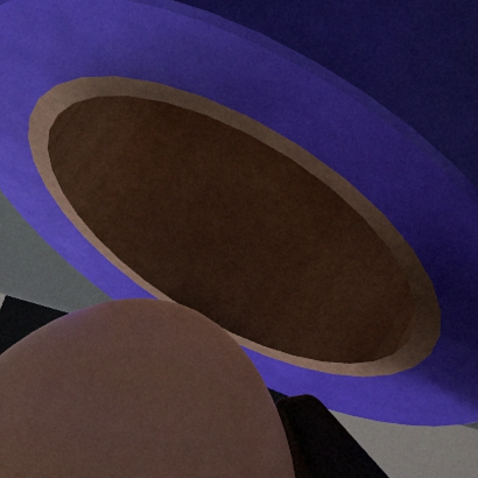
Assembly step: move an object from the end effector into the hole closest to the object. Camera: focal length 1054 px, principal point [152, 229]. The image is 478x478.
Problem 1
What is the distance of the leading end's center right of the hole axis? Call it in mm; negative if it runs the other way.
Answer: 1
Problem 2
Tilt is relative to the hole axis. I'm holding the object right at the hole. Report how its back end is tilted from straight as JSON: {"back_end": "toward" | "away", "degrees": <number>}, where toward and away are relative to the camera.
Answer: {"back_end": "away", "degrees": 3}
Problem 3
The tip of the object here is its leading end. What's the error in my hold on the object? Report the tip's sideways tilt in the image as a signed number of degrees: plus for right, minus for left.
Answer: -10°
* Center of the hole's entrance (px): [221, 241]
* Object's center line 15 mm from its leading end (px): [134, 439]
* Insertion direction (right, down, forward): [0.50, -0.76, 0.41]
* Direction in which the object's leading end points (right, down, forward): [0.35, -0.86, 0.37]
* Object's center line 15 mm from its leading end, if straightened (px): [113, 426]
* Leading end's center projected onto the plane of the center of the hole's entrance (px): [224, 246]
